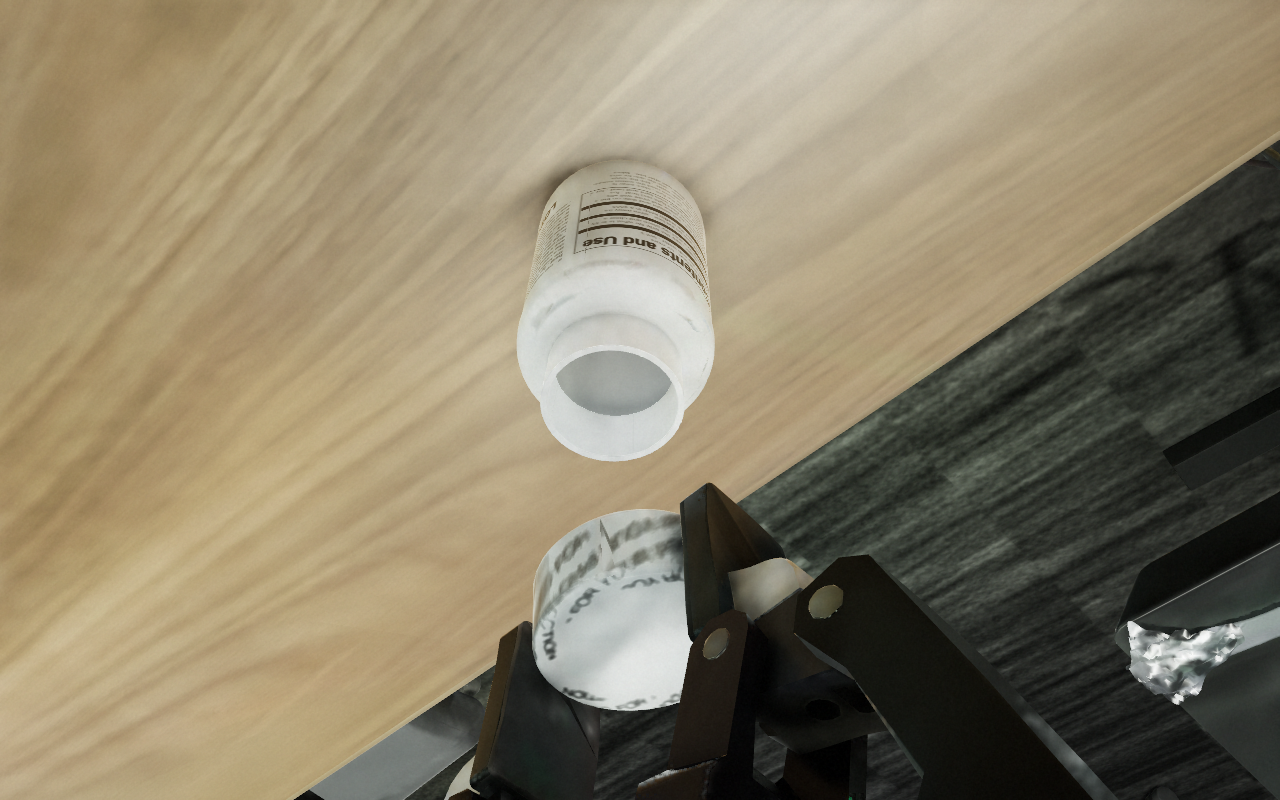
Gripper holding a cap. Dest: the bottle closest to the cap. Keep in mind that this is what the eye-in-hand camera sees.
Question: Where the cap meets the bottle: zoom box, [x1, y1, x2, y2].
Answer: [360, 270, 870, 780]
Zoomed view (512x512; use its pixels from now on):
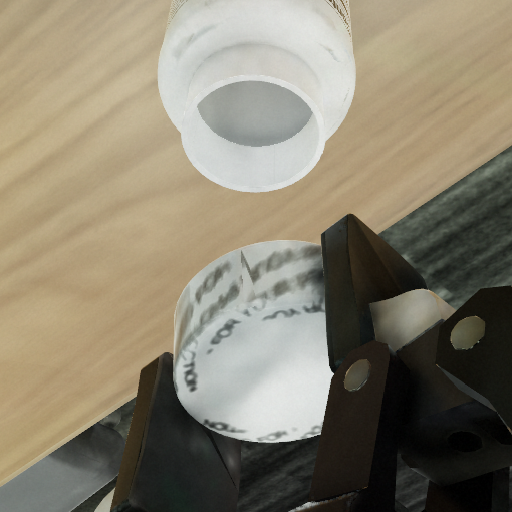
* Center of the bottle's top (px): (253, 136)
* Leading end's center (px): (275, 309)
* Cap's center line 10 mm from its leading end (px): (281, 349)
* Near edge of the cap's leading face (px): (279, 234)
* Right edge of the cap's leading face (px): (375, 305)
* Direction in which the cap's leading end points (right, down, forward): [-0.10, -0.59, 0.80]
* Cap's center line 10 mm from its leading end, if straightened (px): (275, 349)
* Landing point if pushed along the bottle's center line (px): (278, 191)
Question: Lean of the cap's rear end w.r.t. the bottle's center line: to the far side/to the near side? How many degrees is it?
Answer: 0 degrees
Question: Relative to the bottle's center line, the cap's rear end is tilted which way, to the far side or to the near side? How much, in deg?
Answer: 0 degrees
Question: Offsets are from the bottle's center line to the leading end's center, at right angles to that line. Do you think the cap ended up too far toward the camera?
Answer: No
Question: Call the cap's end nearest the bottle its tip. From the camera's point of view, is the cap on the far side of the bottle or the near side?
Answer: The far side
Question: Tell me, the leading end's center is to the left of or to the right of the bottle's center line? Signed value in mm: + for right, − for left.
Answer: 5.8
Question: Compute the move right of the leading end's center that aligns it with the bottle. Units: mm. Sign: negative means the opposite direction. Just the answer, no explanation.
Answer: -5.8
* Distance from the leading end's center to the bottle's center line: 16.0 mm
